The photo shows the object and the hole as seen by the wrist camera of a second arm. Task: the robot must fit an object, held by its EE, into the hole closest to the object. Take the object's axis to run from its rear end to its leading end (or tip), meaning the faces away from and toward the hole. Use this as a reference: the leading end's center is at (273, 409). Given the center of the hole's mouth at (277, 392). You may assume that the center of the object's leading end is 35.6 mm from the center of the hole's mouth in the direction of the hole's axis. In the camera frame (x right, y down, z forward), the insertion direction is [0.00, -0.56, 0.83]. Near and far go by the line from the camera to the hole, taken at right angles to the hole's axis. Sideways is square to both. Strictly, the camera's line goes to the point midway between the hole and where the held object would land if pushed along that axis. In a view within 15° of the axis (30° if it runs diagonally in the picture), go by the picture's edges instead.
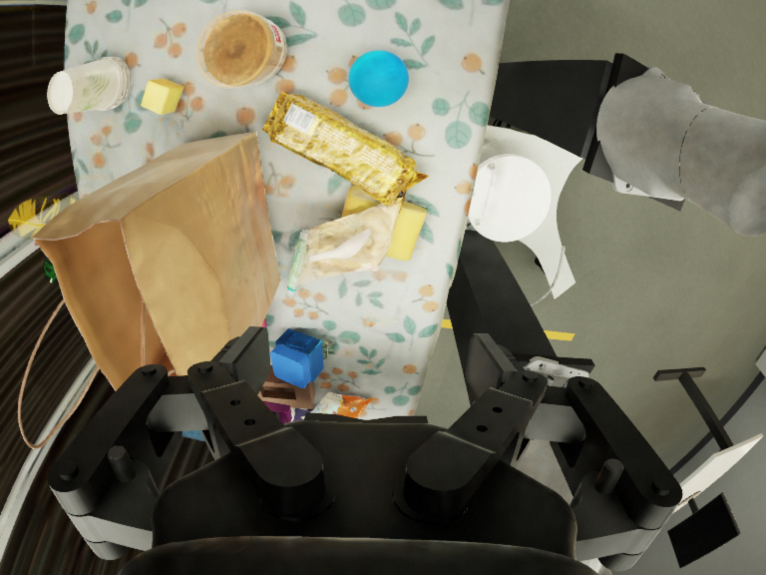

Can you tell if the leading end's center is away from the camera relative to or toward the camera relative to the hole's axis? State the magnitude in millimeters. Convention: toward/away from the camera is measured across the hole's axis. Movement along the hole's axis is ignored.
Unclear from this view: somewhere between 10.0 mm toward and 3.0 mm away. A closer look or another angle would help.
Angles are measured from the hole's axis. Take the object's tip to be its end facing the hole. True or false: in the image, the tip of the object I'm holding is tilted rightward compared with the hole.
True
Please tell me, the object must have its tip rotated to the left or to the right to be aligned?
To the left.
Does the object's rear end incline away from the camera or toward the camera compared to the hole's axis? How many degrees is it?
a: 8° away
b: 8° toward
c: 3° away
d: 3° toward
b
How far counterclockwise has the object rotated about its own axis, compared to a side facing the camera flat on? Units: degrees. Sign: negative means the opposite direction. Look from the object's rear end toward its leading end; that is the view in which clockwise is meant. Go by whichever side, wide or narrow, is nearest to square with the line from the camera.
25
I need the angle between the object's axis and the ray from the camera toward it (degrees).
49°
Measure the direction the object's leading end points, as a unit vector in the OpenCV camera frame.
[0.08, -0.40, 0.91]
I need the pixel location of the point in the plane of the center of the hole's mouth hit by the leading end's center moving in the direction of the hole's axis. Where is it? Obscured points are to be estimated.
(277, 393)
